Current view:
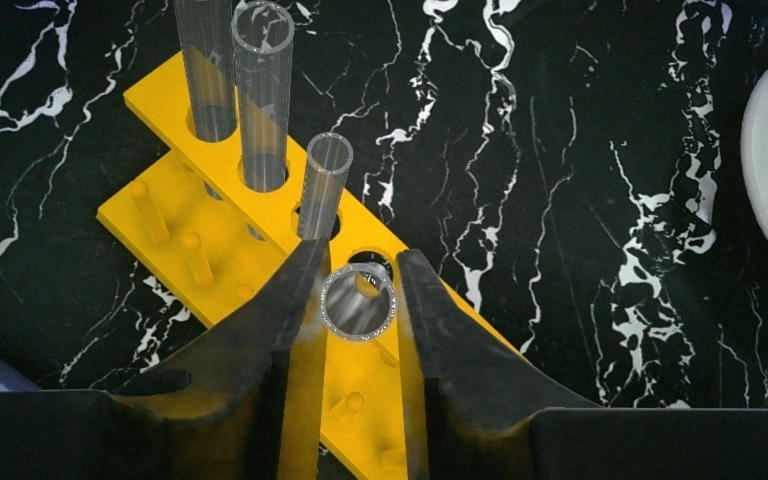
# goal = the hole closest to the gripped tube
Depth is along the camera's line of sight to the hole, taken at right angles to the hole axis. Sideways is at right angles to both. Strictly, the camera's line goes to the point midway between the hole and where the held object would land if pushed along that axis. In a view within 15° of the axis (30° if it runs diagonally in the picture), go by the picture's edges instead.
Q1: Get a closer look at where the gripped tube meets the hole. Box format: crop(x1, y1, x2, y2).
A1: crop(280, 170, 470, 360)
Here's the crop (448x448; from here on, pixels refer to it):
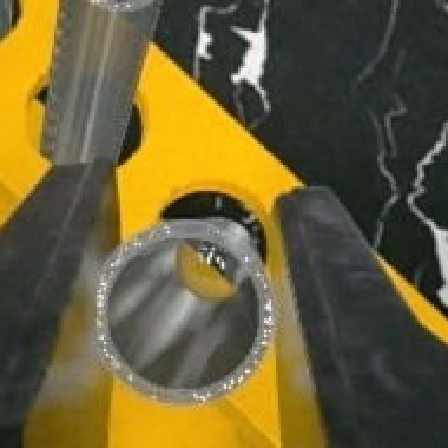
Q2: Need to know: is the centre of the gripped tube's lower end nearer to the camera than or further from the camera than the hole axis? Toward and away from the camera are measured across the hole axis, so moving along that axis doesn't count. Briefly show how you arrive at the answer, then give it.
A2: Lower end at (215, 260), hole at (214, 237)
Gap along the axis ≈ 3.5 mm
Pushed straight in, it lands at (212, 265)
Its miss has a component of 25.8 px nearer to the camera
Scale that way ≈ 5.39 px/mm
Offset = 25.8 / 5.39 = 4.8 mm
=> Nearer
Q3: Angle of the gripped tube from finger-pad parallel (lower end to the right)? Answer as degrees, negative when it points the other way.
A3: 0
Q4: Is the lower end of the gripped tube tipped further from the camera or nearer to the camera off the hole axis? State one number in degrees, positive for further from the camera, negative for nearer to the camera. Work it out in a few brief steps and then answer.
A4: Lower end at (215, 260)
50 mm back along its center line: (209, 270)
If it were straight, that would be at (263, 172)
The difference has a component of 106.2 px nearer to the camera
At about 6.55 px/mm, that's 106.2 / 6.55 = 16.2 mm
Its back end leans asin(16.2 / 50) = 19° that way, so its lower end points further from the camera
=> +19
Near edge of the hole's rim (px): (185, 290)
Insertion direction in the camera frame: [-0.16, 0.31, 0.94]
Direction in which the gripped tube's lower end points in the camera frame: [0.00, 0.03, 1.00]
